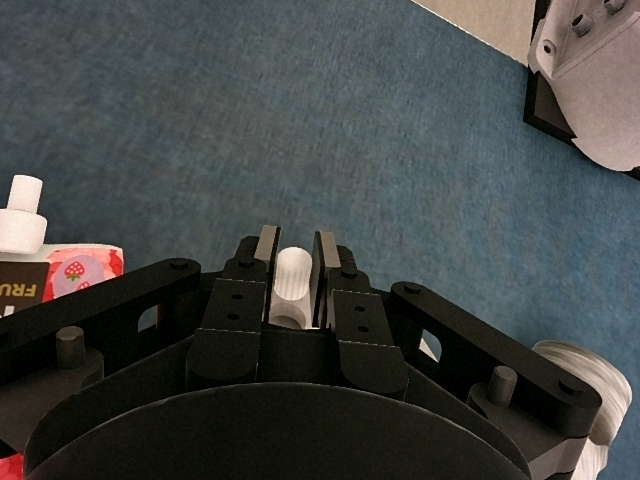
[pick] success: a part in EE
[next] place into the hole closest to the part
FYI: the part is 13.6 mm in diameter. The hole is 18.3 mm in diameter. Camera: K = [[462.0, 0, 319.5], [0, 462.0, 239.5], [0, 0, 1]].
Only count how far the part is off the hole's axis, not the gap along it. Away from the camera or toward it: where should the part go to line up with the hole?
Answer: Toward it

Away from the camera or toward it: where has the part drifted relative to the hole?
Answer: Away from it

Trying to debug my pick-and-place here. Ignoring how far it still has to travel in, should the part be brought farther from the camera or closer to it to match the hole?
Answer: Closer

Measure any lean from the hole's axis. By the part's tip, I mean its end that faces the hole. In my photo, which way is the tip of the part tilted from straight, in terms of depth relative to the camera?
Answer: Toward the camera

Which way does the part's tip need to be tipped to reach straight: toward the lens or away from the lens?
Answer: Away from the lens, by 6.7°.
